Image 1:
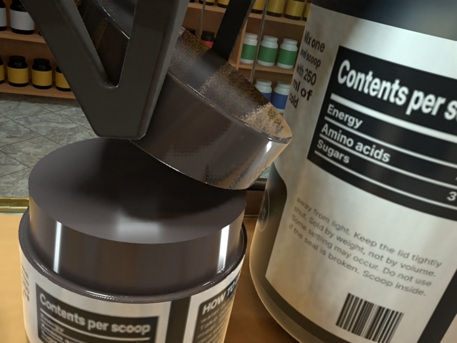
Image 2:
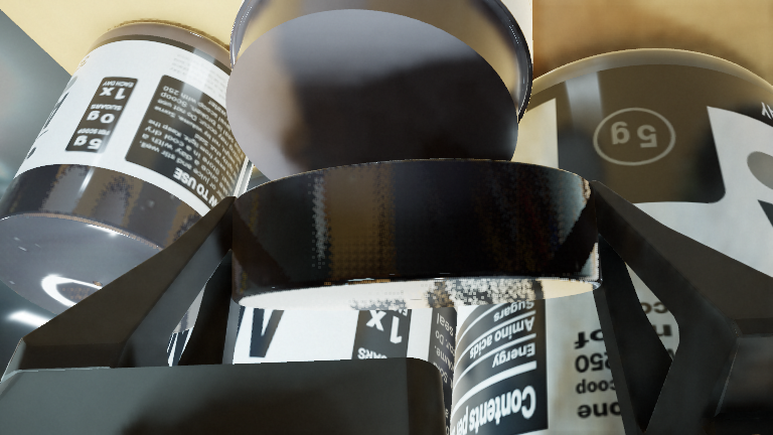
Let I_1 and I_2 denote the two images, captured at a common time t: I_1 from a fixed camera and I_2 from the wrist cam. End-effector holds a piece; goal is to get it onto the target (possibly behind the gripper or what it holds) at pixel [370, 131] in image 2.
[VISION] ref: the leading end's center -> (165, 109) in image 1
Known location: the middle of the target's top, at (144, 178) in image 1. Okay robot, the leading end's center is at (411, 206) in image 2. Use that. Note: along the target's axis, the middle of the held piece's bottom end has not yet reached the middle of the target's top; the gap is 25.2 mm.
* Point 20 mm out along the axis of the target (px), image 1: (149, 132)
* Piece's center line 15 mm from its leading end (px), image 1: (187, 79)
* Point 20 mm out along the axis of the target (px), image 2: (360, 185)
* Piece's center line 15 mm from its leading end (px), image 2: (414, 262)
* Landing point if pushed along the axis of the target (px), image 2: (419, 136)
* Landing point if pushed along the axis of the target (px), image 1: (159, 164)
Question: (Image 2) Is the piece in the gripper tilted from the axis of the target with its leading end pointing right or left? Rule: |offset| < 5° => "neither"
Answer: Left
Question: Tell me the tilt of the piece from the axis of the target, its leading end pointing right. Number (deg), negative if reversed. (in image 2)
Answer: -11
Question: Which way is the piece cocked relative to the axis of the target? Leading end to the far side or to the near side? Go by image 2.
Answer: Near side
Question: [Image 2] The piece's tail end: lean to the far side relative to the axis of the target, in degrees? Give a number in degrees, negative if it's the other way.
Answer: +25
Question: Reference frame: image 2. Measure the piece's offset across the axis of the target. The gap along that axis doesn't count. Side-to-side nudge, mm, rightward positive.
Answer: -14.3 mm
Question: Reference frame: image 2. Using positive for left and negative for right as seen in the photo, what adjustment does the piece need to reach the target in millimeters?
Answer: +14.3 mm
